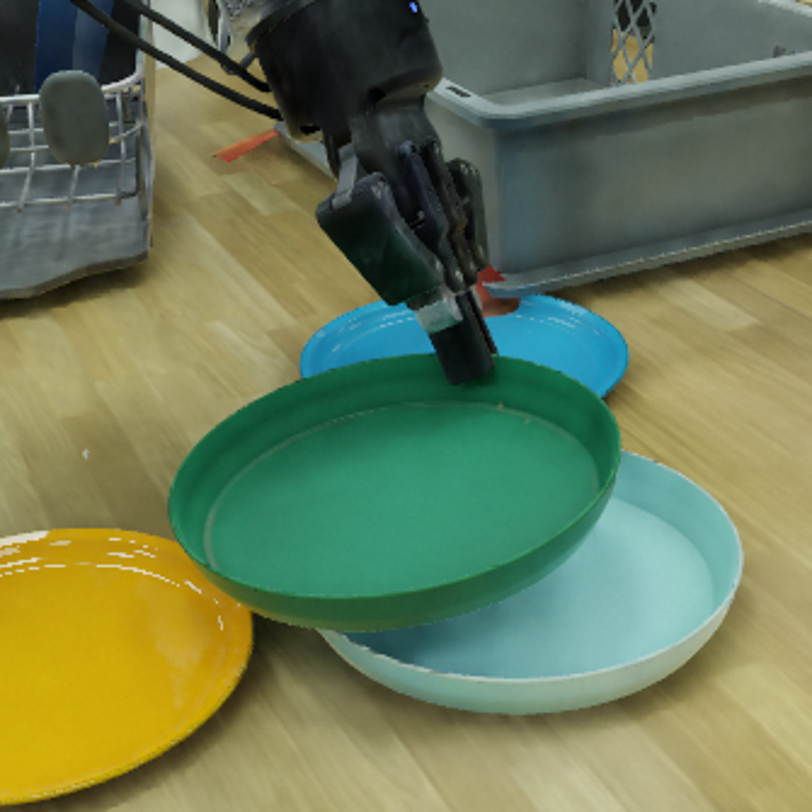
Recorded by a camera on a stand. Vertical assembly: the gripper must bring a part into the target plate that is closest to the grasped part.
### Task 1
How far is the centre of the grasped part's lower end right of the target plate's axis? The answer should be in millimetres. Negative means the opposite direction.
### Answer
-46

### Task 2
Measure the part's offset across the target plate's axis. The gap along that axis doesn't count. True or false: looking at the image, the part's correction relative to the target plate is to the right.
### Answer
True

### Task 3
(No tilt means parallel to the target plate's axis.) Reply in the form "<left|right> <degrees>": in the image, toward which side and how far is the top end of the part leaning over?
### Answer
left 6.2

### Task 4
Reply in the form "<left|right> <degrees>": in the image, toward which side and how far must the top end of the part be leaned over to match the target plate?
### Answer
right 6.2

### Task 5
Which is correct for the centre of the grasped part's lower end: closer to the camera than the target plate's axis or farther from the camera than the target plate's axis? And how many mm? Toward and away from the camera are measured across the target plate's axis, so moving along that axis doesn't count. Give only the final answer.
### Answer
4 mm farther

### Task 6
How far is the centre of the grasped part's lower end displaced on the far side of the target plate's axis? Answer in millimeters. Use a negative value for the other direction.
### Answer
4

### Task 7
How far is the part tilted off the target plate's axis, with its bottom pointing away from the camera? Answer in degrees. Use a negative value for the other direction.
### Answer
1.6

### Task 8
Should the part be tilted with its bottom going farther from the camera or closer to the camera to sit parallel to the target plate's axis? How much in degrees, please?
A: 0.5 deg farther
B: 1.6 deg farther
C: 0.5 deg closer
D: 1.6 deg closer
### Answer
D

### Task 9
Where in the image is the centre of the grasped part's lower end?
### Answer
[399, 506]

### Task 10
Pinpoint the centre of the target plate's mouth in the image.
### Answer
[513, 541]

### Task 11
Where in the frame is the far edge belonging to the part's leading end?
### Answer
[402, 407]

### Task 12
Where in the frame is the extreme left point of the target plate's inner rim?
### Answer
[294, 548]

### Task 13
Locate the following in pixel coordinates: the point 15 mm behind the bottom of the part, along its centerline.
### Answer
[394, 476]

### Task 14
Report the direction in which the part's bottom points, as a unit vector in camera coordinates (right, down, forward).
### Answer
[0.16, 0.85, 0.51]

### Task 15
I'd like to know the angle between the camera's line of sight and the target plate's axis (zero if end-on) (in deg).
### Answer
57.3

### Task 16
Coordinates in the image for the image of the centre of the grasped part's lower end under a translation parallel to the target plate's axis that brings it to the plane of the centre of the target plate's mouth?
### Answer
[401, 539]

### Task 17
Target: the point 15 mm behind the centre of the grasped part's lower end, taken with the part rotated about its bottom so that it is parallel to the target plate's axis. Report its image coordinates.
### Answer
[398, 475]
